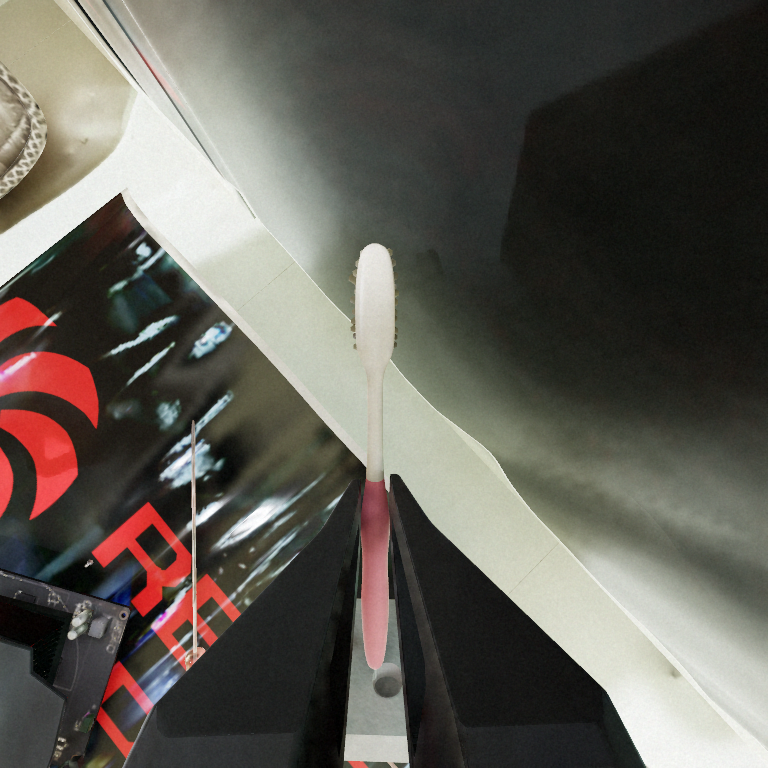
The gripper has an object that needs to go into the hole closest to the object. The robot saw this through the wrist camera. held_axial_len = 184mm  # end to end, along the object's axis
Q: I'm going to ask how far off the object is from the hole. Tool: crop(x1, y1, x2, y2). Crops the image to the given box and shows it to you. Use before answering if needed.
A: crop(340, 620, 440, 720)
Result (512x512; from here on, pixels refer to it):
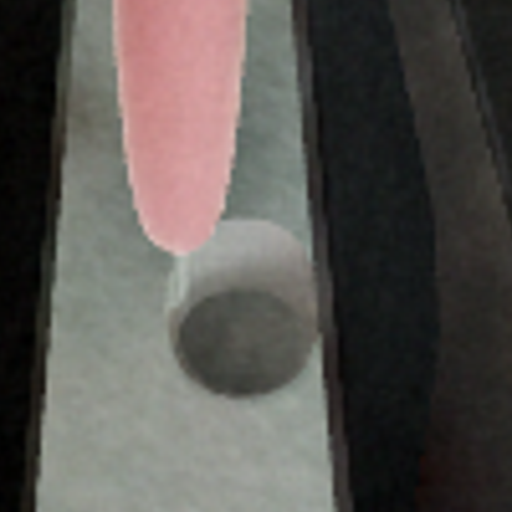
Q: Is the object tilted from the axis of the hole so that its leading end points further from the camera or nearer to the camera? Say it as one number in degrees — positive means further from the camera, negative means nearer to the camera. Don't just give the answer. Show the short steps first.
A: If it were straight, the object would be seen about 27° from end-on
It's seen about 26° from end-on
Its back end leans 27 - 26 = 1° nearer to the camera, so its leading end points further from the camera
Answer: 1
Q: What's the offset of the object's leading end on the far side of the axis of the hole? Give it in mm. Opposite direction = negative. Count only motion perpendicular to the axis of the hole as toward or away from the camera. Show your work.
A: Leading end at (179, 238), hole at (242, 304)
Gap along the axis ≈ 7.4 mm
Pushed straight in, it lands at (180, 286)
Its miss has a component of 19.2 px further from the camera
Scale that way ≈ 13.41 px/mm
Offset = 19.2 / 13.41 = 1.4 mm
Answer: 1.4
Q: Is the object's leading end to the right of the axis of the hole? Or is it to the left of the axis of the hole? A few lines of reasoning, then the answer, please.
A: Leading end at (179, 238), hole at (242, 304)
Gap along the axis ≈ 7.4 mm
Pushed straight in, it lands at (180, 286)
Its miss has a component of 61.7 px to the left
Scale that way ≈ 10.52 px/mm
Offset = 61.7 / 10.52 = 5.9 mm
Answer: Left
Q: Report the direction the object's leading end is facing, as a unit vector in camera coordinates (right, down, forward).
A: [-0.01, 0.94, 0.35]
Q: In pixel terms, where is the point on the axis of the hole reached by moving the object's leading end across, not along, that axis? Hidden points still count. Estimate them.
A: (242, 255)
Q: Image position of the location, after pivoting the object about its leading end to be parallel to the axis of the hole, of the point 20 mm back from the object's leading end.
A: (177, 98)
